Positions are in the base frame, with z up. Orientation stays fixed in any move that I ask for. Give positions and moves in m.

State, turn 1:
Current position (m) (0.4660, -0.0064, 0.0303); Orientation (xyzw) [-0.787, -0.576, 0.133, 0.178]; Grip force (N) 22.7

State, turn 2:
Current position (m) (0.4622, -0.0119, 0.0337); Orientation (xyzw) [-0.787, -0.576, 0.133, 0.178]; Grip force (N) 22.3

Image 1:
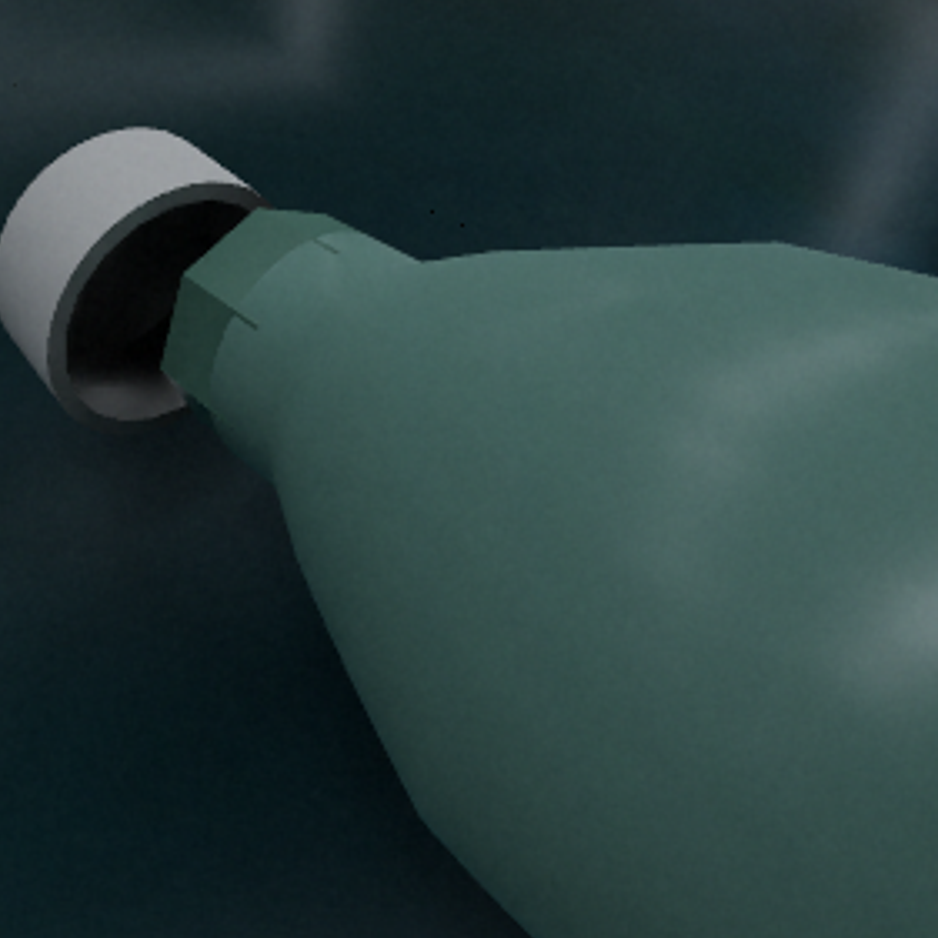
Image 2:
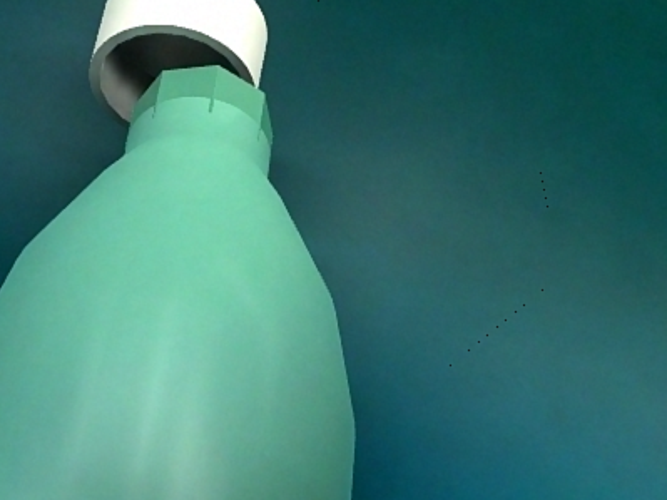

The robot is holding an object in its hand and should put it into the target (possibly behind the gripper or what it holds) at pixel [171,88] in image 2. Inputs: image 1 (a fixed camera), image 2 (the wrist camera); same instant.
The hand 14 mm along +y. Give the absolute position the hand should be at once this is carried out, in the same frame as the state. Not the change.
(0.4622, 0.0021, 0.0337)
